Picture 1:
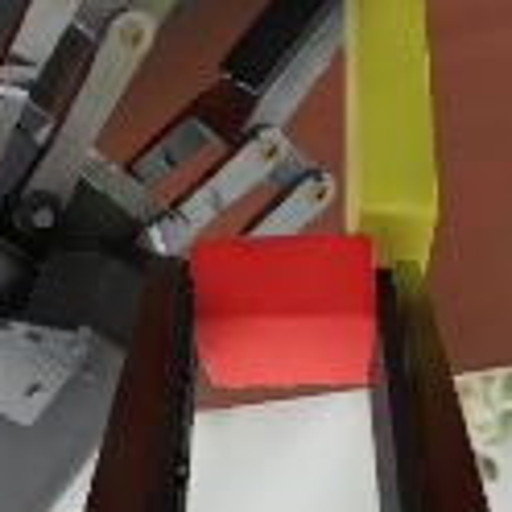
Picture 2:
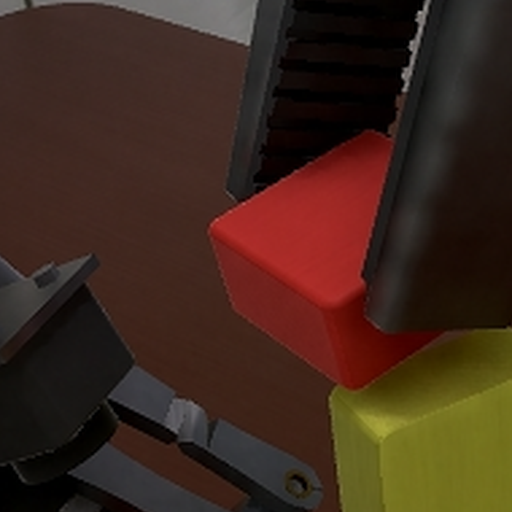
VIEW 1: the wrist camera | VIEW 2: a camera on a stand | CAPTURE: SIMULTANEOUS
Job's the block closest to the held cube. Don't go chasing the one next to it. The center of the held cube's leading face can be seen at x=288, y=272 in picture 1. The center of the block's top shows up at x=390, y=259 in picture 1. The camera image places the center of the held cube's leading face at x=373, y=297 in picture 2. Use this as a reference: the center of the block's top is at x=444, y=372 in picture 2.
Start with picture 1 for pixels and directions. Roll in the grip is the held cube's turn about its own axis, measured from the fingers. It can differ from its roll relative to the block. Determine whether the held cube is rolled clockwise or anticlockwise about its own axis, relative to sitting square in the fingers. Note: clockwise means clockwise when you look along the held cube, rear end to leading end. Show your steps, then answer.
Across its leading end, its midline runs from x=202, y=275 to x=376, y=269
Square in the fingers, that would run from x=201, y=270 to x=375, y=274
So it's rolled about 7° anticlockwise
Final answer: Anticlockwise
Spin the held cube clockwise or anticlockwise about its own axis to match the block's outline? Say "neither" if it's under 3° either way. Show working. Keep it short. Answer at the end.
Across its leading end, its midline runs from x=202, y=275 to x=376, y=269
Matched to the block, that would run from x=201, y=270 to x=375, y=274
So it's rolled about 7° anticlockwise
Final answer: Clockwise
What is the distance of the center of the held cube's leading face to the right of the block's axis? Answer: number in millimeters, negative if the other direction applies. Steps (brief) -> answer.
Leading end at x=288, y=272, block at x=390, y=259
Gap along the axis ≈ 3.0 mm
Pushed straight on, it lands at x=289, y=258
Its miss has a component of 100.8 px to the left
Scale that way ≈ 5.81 px/mm
Offset = 100.8 / 5.81 = 17.3 mm
Final answer: -17.3
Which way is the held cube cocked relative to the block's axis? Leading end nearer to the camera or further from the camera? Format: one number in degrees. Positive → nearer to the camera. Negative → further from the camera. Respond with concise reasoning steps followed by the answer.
If it were straight, the held cube would be seen about 55° from end-on
It's seen about 64° from end-on
Its rear end leans 64 - 55 = 9° further from the camera, so its leading end points nearer to the camera
Final answer: 9
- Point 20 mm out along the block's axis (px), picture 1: x=393, y=359
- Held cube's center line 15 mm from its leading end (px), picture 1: x=288, y=354
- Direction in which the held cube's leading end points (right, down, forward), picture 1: [0.02, -0.86, 0.51]
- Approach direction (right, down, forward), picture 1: [0.03, -0.76, 0.64]
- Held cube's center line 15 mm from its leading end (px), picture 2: x=350, y=210
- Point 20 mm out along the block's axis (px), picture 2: x=437, y=241
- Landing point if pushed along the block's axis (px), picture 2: x=374, y=315
